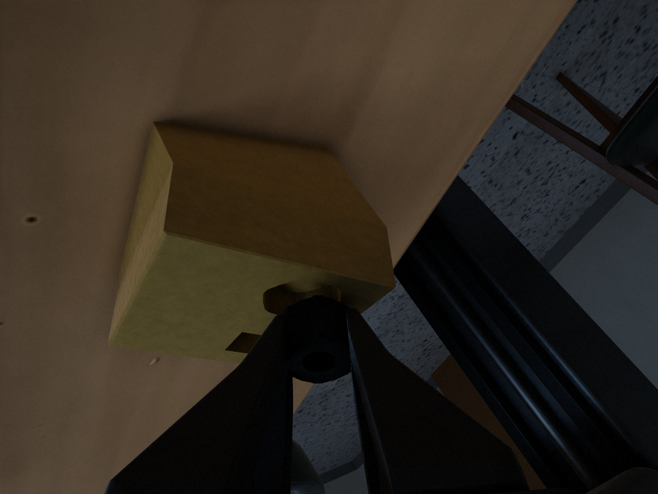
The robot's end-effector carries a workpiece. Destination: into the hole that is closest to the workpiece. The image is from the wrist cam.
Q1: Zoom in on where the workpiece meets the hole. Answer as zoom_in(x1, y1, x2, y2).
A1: zoom_in(240, 230, 410, 400)
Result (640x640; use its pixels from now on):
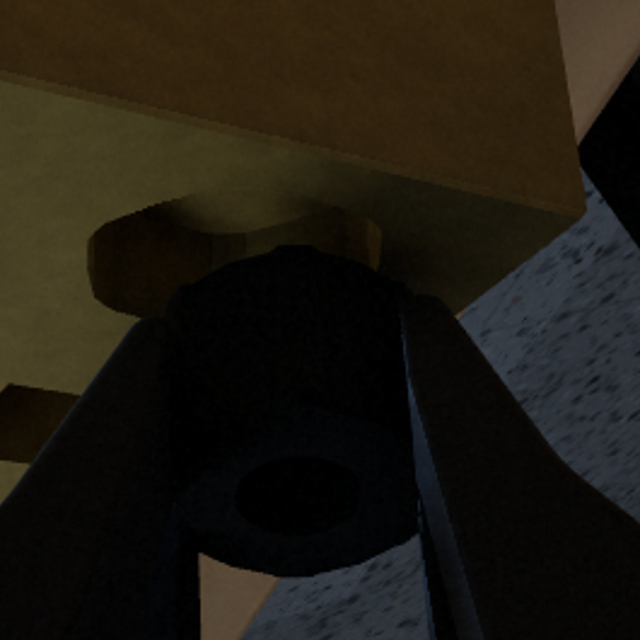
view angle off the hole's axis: 62.2 degrees
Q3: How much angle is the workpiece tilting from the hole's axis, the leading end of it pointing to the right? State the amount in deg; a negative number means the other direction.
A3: 0.6
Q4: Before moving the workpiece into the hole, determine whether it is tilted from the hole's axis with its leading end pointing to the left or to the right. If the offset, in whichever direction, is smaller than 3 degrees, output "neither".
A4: neither
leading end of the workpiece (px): [291, 331]
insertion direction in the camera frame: [-0.06, -0.83, 0.55]
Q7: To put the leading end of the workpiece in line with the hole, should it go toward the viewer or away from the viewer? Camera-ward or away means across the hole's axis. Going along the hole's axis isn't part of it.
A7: toward
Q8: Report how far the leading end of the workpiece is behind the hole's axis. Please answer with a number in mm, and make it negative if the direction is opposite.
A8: 3.2
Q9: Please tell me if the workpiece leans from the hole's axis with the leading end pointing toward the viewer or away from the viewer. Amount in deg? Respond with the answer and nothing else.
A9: 15.6 degrees away
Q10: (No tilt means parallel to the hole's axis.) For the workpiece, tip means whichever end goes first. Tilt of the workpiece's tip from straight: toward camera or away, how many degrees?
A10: Away, 15.6°
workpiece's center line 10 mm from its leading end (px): [295, 433]
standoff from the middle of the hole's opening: 4.5 mm
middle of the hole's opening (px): [234, 264]
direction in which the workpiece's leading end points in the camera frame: [-0.05, -0.65, 0.76]
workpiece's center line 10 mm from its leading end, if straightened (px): [297, 451]
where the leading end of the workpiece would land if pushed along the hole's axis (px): [288, 280]
